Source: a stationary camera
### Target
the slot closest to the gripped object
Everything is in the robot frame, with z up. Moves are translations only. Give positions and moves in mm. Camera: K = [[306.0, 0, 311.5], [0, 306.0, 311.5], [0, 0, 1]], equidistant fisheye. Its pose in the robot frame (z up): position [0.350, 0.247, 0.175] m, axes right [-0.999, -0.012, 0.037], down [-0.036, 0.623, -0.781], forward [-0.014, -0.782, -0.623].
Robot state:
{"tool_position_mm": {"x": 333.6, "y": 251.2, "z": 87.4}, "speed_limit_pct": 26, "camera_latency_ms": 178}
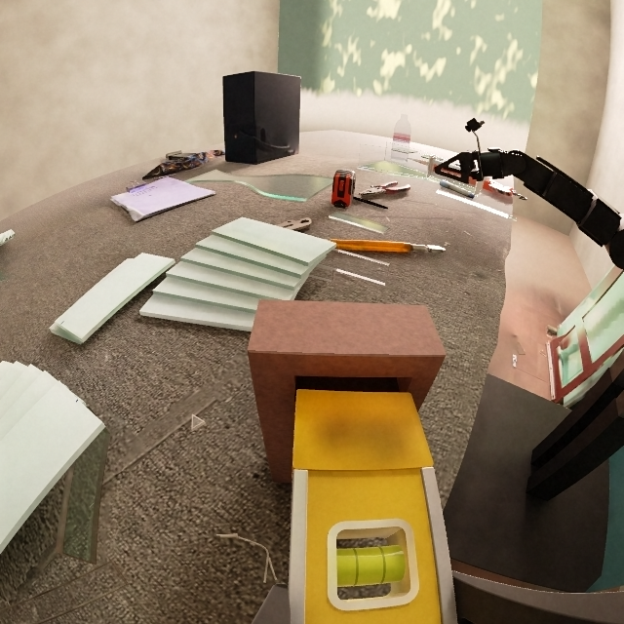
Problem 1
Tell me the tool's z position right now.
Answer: 87.4 mm
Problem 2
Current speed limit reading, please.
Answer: 26%
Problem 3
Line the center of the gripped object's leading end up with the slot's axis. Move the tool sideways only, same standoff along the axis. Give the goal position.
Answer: {"x": 333.3, "y": 251.2, "z": 84.8}
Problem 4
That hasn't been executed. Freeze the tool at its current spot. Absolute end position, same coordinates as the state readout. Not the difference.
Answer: {"x": 333.6, "y": 251.2, "z": 87.4}
